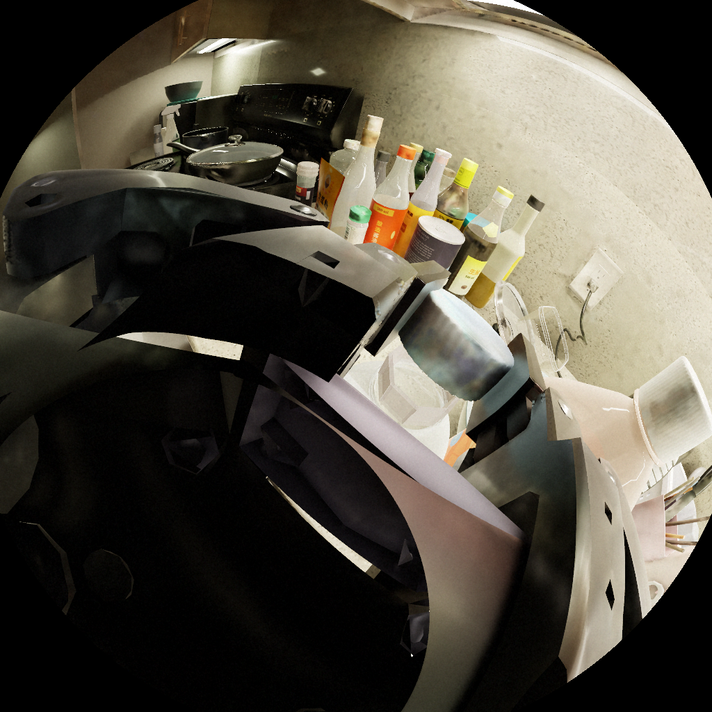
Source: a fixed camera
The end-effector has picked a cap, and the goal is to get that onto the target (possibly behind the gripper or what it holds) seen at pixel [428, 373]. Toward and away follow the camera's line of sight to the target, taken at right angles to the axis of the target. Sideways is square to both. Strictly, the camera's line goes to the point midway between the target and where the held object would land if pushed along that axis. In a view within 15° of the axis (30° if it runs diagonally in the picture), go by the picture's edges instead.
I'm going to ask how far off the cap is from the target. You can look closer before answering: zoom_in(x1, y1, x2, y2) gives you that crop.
zoom_in(370, 280, 530, 440)
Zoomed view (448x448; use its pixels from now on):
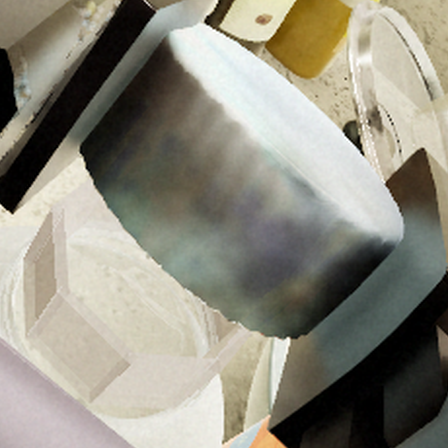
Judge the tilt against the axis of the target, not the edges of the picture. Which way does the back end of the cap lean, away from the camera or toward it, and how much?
Away from the camera, 23 degrees.
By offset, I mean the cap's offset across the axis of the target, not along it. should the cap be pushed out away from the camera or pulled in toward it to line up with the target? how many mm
pulled in toward the camera, 2 mm
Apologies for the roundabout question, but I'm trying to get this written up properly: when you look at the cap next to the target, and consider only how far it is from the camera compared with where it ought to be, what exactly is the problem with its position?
It's too far from the camera
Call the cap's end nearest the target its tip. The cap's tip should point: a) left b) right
b
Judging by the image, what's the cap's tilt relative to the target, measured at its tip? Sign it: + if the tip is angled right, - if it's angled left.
-3°
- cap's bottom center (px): (203, 217)
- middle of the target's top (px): (163, 262)
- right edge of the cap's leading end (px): (313, 323)
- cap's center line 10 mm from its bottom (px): (265, 148)
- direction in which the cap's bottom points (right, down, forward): [-0.49, 0.69, 0.53]
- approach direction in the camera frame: [-0.21, 0.56, 0.80]
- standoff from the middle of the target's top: 7 mm
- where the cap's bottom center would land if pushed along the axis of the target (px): (175, 252)
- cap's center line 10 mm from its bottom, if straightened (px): (249, 158)
